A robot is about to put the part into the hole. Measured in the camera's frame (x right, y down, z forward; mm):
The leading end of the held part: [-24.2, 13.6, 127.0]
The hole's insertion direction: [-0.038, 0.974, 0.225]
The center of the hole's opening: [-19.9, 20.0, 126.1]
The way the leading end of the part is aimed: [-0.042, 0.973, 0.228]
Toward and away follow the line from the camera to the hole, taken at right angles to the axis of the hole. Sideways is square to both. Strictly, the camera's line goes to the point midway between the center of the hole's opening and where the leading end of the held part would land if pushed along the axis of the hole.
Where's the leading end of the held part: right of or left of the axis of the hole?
left
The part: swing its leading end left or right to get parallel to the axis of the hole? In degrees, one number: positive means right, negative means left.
0
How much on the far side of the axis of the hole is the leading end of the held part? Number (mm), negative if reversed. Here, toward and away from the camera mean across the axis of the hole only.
3.1
